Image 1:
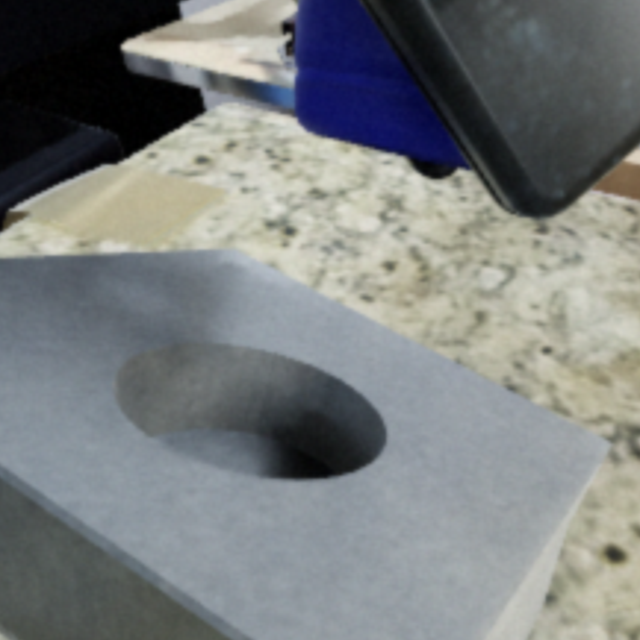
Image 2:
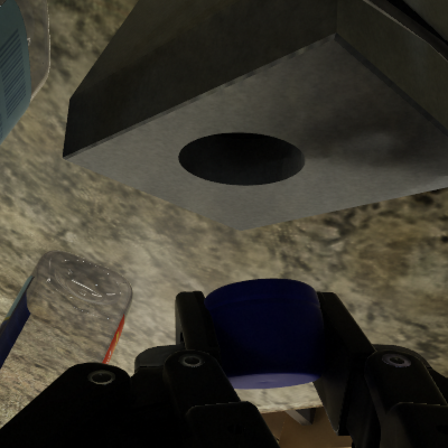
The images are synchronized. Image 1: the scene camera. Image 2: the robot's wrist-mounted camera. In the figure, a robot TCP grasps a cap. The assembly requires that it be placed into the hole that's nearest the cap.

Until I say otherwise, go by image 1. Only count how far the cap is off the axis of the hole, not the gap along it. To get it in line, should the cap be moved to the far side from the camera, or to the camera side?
To the camera side, 10.9 mm.
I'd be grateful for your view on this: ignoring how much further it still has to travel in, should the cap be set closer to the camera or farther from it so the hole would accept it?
closer
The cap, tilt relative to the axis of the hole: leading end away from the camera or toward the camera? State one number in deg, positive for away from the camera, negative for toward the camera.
-6
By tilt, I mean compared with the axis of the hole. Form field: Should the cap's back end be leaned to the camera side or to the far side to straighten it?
The back end should be leaned 6° to the camera side.
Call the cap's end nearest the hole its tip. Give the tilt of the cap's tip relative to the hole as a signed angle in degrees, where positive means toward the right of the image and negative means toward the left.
+8°
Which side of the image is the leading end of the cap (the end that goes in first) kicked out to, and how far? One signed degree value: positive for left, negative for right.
-8°
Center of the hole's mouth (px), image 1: (260, 402)
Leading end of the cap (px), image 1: (423, 159)
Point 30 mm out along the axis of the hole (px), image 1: (319, 146)
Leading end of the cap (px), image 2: (258, 294)
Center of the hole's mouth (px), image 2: (240, 161)
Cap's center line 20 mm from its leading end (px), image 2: (265, 368)
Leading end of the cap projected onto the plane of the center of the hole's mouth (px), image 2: (264, 183)
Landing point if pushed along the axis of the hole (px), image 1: (353, 390)
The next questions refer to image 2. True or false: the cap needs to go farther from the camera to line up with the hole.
False
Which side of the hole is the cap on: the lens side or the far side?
the far side
